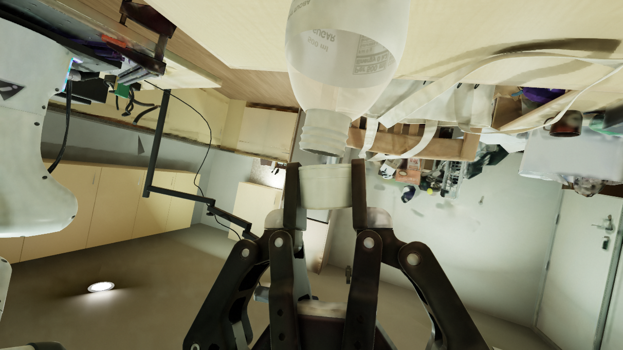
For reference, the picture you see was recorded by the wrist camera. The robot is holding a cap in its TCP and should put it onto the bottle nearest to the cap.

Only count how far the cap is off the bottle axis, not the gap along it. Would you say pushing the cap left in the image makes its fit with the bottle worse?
No
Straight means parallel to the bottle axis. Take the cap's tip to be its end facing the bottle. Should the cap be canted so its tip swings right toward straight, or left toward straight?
Right
